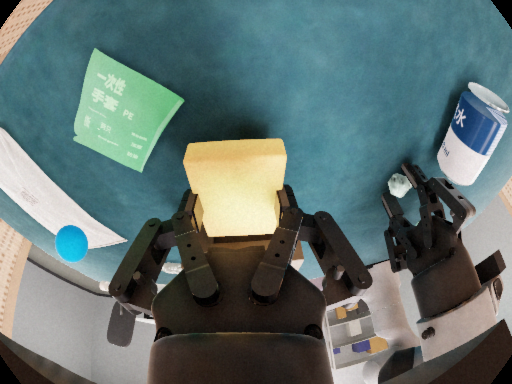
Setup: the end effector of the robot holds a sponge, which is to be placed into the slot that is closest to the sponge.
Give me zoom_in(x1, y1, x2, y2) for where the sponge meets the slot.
zoom_in(150, 130, 290, 270)
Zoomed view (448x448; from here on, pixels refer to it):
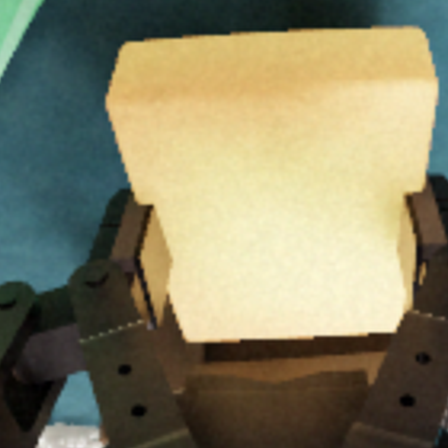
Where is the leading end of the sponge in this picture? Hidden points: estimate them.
(291, 311)
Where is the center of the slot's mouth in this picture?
(292, 325)
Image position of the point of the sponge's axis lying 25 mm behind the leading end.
(285, 267)
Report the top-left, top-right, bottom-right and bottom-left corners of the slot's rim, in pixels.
(187, 300), (394, 286), (404, 349), (185, 364)
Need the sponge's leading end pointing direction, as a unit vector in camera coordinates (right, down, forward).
[0.01, 0.64, 0.77]
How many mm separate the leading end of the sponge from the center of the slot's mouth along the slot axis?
13.6 mm
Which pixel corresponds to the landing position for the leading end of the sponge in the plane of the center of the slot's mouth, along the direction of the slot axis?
(294, 331)
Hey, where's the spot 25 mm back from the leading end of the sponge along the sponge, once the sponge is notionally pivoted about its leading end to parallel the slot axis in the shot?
(286, 267)
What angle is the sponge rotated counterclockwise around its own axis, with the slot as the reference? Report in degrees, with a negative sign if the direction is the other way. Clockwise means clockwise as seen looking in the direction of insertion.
-1
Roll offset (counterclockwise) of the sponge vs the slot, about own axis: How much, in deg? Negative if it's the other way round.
-1
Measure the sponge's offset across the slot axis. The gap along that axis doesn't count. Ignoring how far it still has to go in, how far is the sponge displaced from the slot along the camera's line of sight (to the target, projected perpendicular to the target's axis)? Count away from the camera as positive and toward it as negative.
-2.4 mm
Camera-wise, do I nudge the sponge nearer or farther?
farther
